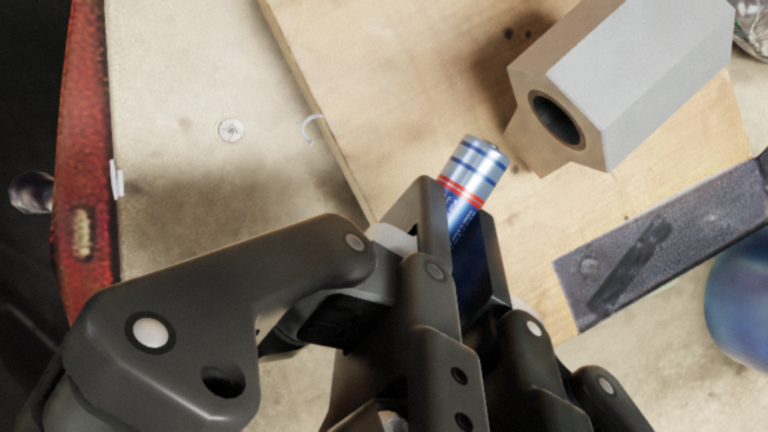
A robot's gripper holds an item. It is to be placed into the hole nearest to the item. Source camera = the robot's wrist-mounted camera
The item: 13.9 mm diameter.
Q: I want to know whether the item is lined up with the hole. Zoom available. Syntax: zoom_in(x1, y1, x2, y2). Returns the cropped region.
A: zoom_in(390, 0, 640, 250)
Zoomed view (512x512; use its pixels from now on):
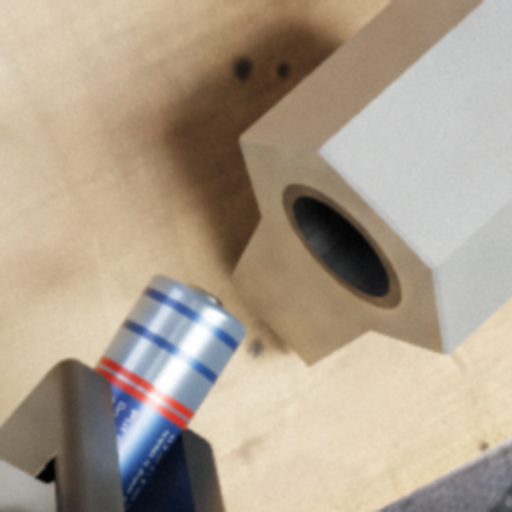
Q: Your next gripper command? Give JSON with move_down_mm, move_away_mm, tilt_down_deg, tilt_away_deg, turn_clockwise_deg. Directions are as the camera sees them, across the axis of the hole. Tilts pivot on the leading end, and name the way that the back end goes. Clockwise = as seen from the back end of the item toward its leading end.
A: {"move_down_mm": 7.0, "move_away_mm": 3.1, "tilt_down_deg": -15, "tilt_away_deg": -8, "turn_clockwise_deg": 0}
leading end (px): [206, 293]
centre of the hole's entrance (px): [340, 247]
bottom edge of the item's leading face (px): [252, 322]
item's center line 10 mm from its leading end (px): [163, 361]
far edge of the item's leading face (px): [200, 297]
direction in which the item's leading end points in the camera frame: [0.53, -0.84, -0.05]
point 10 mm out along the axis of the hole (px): [283, 298]
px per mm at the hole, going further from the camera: 2.8
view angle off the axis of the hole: 70°
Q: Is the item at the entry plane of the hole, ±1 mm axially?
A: no
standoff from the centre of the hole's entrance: 17.7 mm
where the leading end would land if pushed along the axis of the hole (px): [309, 200]
